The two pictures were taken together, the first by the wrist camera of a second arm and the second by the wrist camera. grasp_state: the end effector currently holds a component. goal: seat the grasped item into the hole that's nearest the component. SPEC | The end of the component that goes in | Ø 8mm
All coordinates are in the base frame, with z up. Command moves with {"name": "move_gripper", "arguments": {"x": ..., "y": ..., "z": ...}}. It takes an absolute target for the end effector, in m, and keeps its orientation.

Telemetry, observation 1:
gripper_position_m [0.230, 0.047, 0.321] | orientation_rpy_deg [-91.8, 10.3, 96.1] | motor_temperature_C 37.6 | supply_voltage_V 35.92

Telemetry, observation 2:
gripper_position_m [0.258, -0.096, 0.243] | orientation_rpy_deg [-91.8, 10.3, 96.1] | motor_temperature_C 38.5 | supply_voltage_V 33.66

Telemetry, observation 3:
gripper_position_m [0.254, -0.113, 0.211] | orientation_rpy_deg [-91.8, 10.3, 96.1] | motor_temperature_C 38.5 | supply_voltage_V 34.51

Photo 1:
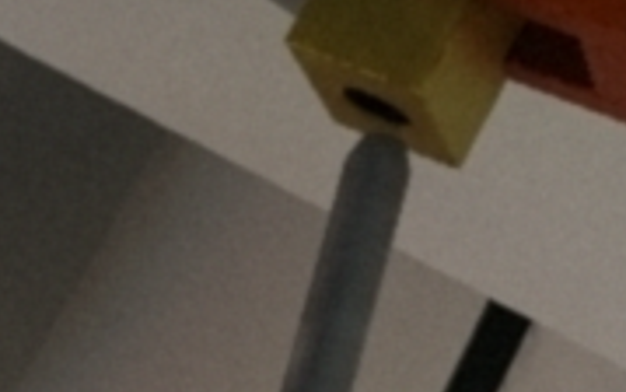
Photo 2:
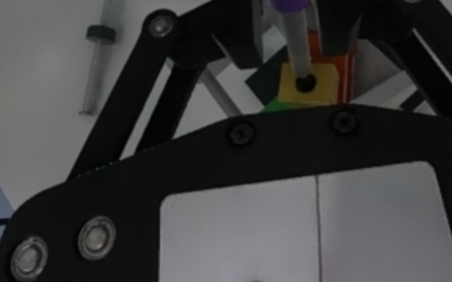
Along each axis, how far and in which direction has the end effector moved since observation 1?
[0.024, -0.160, -0.110]
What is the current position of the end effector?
[0.254, -0.113, 0.211]
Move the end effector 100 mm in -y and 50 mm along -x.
{"name": "move_gripper", "arguments": {"x": 0.204, "y": -0.213, "z": 0.211}}
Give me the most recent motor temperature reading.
38.5 C
